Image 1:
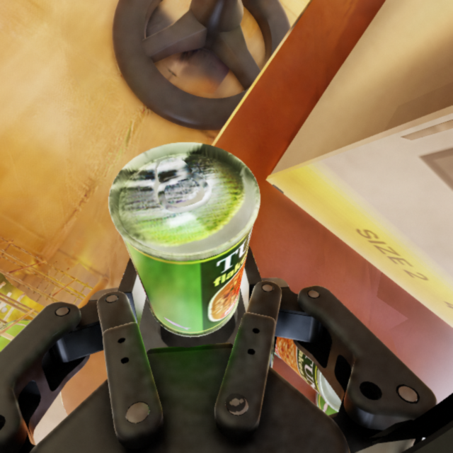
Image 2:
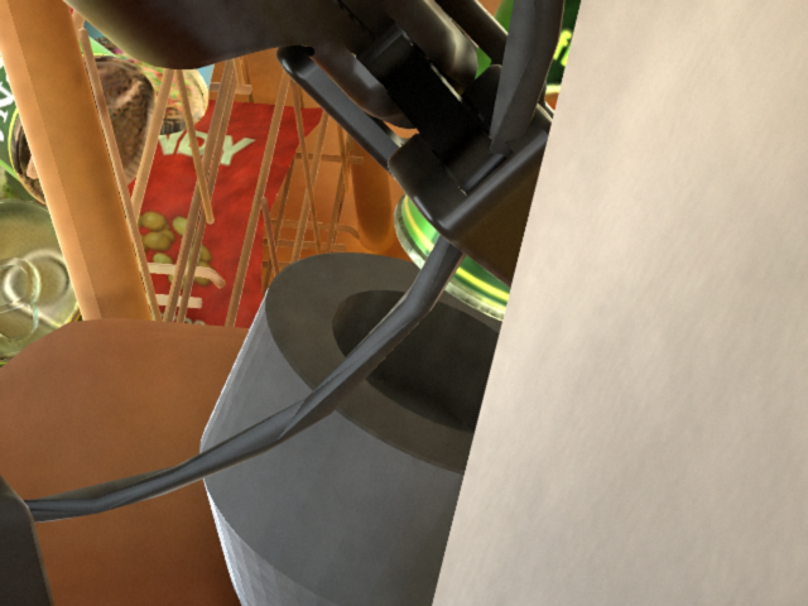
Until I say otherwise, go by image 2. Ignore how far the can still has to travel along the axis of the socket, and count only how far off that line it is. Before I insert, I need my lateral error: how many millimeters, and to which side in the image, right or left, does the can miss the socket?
2.0 mm, right
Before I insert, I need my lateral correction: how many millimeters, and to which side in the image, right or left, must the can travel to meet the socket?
2.0 mm, left
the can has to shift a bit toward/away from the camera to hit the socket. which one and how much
toward, 1.7 mm
